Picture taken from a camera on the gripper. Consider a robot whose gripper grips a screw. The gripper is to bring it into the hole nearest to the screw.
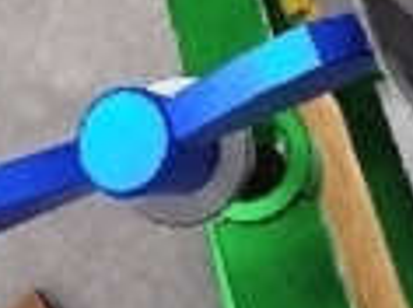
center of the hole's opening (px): [245, 153]
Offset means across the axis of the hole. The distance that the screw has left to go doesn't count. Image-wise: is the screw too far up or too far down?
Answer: Too far down
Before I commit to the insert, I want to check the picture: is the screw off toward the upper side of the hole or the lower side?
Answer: It's off toward the lower side in the picture.
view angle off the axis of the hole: 19°
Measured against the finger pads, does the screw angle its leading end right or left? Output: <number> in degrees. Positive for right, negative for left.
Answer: 1
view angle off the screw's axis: 16°
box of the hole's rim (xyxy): [203, 109, 288, 199]
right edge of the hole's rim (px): [289, 150]
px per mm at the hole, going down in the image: 4.5
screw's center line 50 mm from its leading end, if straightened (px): [142, 76]
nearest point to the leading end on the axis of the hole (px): [225, 133]
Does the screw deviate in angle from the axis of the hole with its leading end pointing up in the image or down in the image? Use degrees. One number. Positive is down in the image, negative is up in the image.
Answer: -10
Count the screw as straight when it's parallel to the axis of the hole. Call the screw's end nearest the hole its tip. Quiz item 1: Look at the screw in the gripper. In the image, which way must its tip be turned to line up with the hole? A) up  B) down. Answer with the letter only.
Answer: B
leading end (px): [229, 155]
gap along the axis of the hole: 18 mm
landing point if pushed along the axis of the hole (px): [249, 174]
